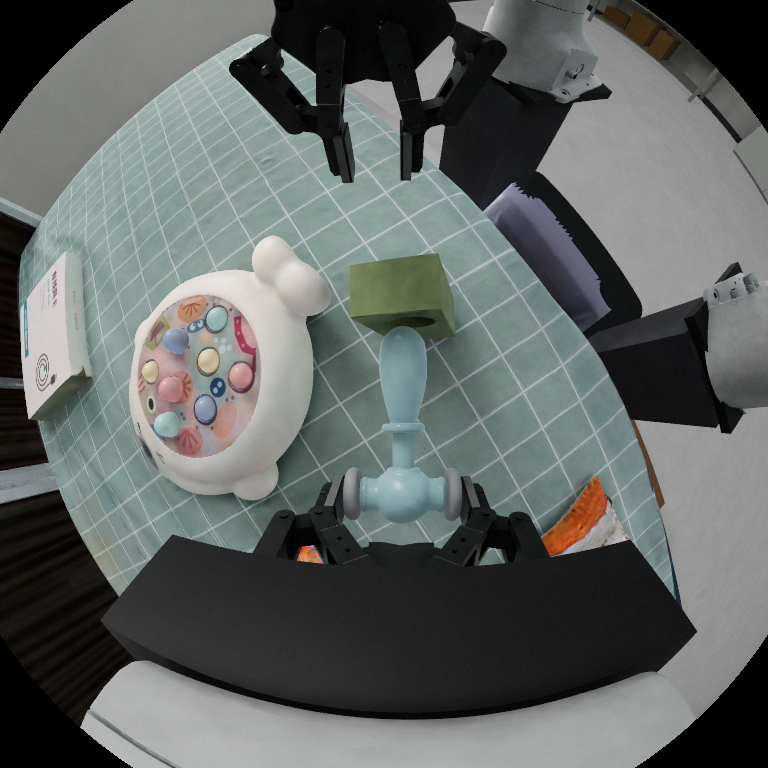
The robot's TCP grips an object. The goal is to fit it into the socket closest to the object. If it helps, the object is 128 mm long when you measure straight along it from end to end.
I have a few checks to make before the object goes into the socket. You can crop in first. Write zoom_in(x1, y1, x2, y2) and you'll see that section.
zoom_in(320, 270, 510, 460)
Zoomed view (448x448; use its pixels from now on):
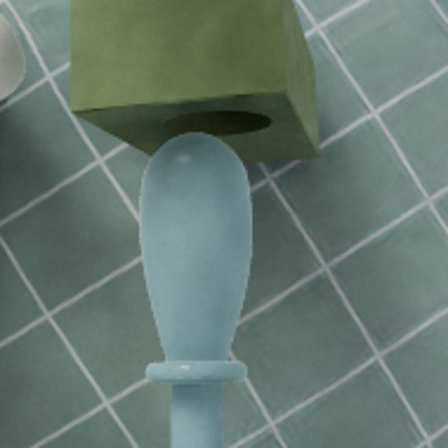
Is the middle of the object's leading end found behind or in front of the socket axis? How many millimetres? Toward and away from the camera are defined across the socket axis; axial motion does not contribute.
Hard to tell from this view: somewhere between 1.0 mm behind and 14.0 mm behind. I'd look again from closer, or from another side.
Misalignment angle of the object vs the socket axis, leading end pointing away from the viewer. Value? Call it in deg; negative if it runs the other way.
7
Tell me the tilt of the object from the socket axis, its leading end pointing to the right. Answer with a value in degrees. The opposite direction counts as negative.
1
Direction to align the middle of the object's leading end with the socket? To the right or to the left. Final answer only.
Right
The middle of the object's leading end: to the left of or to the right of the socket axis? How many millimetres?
6.2 mm left
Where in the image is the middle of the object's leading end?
(194, 135)
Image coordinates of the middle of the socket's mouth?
(216, 124)
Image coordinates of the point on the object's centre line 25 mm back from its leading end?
(194, 221)
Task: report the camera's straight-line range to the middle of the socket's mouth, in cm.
20.6 cm
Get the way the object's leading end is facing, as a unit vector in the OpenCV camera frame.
[0.01, -0.99, 0.14]
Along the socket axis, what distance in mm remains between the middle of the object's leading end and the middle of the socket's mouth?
1.4 mm
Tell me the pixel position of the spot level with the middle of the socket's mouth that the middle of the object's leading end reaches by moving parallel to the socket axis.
(194, 130)
